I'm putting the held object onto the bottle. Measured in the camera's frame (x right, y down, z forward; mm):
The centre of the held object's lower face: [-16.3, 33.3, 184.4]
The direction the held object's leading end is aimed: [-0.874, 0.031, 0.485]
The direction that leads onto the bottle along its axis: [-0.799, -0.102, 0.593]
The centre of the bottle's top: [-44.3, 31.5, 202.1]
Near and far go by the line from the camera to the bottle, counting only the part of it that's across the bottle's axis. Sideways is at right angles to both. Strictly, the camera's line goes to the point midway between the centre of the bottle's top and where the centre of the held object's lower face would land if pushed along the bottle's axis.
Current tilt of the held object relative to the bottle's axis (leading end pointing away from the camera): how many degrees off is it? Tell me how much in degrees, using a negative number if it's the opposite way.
-5
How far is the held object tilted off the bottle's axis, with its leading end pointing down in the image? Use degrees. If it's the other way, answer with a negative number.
10
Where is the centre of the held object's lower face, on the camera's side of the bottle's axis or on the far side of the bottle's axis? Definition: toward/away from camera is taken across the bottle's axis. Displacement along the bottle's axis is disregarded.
far side
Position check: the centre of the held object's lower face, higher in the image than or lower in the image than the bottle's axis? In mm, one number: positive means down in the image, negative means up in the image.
-2
